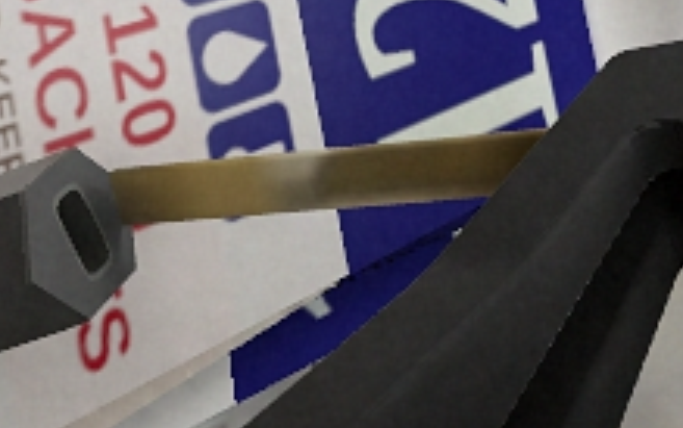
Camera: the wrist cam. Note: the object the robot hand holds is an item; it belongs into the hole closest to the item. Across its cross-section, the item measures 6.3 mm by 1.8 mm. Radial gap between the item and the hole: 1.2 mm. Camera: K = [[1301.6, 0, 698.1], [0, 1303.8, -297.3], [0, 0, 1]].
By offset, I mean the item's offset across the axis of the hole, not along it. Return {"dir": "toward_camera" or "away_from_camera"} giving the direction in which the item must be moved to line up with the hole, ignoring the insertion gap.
{"dir": "toward_camera"}
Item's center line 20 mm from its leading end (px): (284, 183)
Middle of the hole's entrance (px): (83, 231)

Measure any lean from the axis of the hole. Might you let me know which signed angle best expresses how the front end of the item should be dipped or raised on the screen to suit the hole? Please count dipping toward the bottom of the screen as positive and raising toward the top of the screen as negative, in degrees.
+12°
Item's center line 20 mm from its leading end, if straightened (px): (279, 140)
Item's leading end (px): (120, 197)
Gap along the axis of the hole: 2 mm
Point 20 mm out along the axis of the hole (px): (245, 174)
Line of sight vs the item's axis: 51°

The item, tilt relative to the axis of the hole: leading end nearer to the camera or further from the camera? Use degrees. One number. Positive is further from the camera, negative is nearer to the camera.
1

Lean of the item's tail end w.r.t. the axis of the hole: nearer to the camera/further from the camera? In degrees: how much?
1° nearer

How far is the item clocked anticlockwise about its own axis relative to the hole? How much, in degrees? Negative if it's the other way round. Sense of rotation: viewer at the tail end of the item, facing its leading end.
-1
